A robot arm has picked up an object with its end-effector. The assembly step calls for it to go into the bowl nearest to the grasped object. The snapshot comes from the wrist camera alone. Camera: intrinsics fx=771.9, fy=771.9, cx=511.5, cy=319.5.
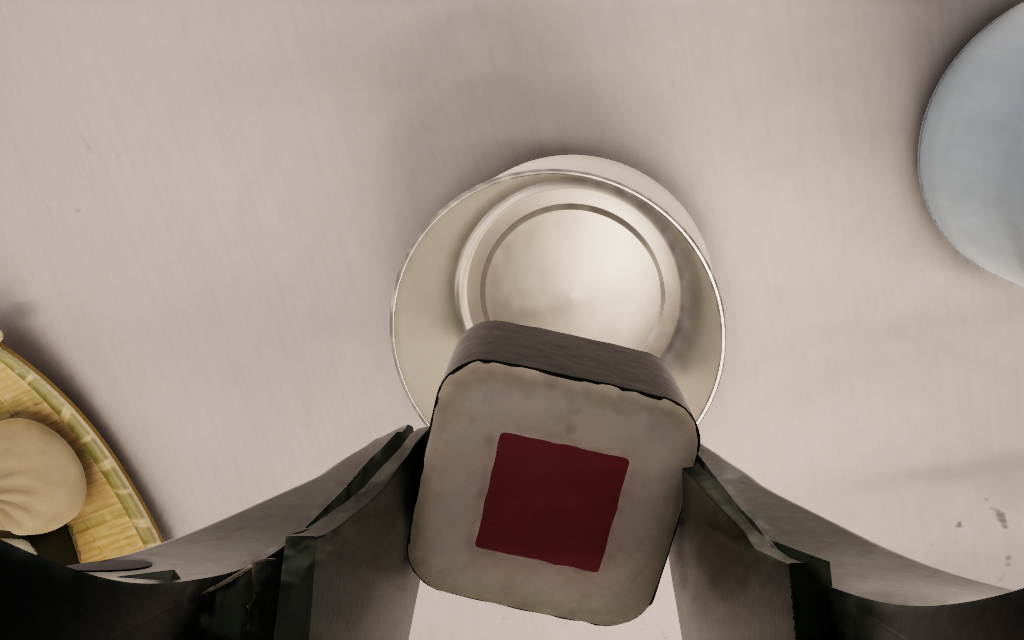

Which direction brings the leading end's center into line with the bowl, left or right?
Left
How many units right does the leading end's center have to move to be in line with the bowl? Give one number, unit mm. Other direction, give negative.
-8.2
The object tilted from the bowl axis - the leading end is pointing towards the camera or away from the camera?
Away
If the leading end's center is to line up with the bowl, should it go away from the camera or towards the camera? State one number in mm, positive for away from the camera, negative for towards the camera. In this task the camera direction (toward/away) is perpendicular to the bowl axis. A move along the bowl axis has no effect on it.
+20.8
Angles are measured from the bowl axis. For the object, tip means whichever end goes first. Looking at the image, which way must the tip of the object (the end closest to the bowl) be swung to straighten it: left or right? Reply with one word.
right
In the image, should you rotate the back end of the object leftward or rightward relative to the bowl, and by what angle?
Leftward, 7°
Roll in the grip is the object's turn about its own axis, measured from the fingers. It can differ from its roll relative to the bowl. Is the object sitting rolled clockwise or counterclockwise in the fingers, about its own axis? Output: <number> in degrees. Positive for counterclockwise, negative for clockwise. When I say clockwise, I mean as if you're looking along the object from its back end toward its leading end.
-13
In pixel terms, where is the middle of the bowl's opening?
(551, 340)
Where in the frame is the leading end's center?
(548, 437)
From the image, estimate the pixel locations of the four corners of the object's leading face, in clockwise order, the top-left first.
(461, 308), (686, 357), (629, 555), (420, 511)
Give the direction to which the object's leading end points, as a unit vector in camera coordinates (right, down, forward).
[0.05, -0.26, 0.96]
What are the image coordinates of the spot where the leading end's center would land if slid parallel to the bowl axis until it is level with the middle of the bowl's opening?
(596, 294)
